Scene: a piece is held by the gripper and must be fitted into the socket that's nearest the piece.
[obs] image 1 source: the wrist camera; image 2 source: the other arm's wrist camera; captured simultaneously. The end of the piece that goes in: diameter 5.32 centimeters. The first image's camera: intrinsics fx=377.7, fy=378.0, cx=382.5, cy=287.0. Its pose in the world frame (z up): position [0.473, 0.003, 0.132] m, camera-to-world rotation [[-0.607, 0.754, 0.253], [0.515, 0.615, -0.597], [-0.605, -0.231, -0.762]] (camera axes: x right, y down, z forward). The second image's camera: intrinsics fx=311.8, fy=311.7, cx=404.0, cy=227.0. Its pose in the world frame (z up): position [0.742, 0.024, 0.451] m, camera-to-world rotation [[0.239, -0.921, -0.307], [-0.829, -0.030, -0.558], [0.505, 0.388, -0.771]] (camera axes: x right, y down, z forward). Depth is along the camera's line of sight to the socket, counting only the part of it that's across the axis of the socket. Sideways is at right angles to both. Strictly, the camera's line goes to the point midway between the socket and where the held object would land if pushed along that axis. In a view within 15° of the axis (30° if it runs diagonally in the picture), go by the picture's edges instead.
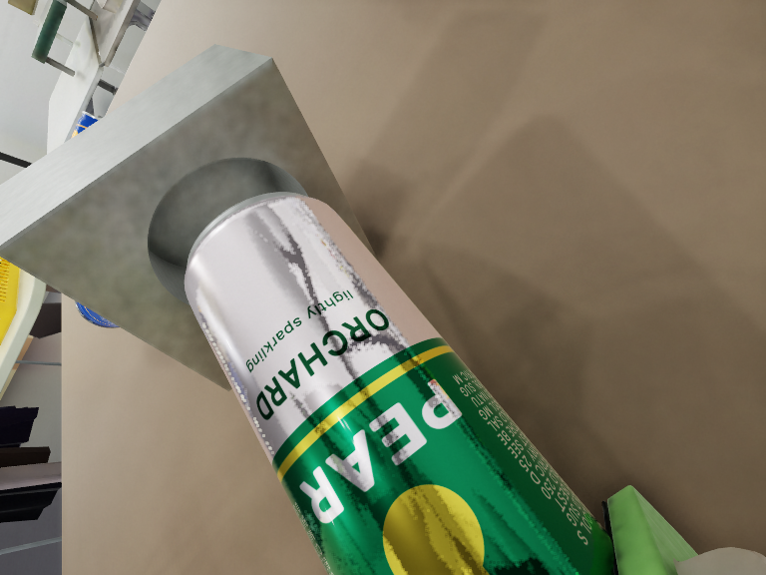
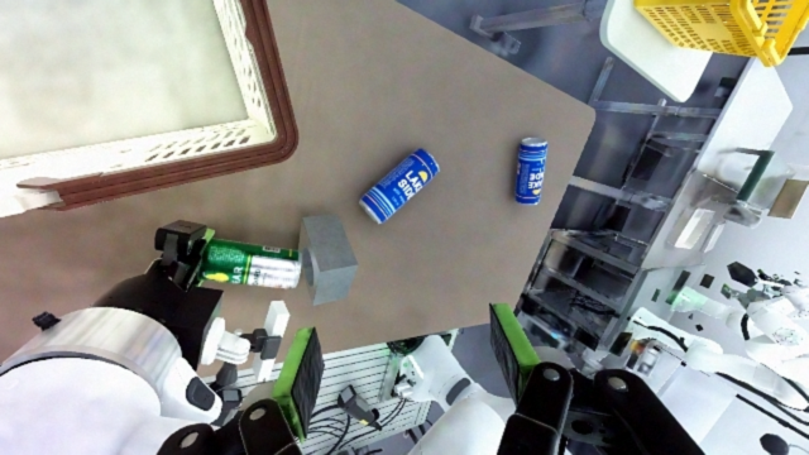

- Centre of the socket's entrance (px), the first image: (242, 241)
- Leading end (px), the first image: (263, 251)
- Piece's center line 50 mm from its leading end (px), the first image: (346, 374)
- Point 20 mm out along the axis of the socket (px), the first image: (266, 267)
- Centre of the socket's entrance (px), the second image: (308, 266)
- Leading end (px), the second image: (298, 270)
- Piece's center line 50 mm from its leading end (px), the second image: (259, 265)
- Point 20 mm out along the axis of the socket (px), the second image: (293, 269)
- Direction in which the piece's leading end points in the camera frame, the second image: [0.89, 0.18, 0.41]
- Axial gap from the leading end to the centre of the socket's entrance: 12.9 mm
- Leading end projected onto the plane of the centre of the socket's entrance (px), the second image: (307, 268)
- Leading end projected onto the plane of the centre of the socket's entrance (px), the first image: (248, 235)
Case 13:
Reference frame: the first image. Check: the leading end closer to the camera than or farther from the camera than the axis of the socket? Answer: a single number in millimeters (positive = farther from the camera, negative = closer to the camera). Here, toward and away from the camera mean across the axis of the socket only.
-0.4
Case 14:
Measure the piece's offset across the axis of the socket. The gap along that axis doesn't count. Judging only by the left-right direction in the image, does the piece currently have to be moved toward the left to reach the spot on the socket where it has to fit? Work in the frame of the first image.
Yes
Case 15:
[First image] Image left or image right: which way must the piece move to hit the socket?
Image left
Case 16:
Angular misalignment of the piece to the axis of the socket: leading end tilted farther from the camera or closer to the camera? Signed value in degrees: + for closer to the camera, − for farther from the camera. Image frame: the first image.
17
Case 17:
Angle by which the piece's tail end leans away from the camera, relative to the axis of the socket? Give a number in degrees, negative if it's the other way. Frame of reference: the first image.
17
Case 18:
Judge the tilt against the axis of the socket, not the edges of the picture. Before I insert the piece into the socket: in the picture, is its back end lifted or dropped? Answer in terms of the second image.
Lifted
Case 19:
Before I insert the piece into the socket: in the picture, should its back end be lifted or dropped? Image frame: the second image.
Dropped
